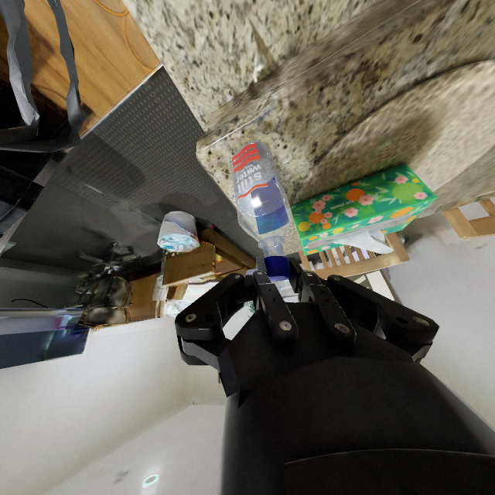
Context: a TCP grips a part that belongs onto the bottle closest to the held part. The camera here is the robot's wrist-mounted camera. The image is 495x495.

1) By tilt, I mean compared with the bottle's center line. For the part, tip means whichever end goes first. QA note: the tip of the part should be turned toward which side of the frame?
Left
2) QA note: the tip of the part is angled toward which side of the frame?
Right
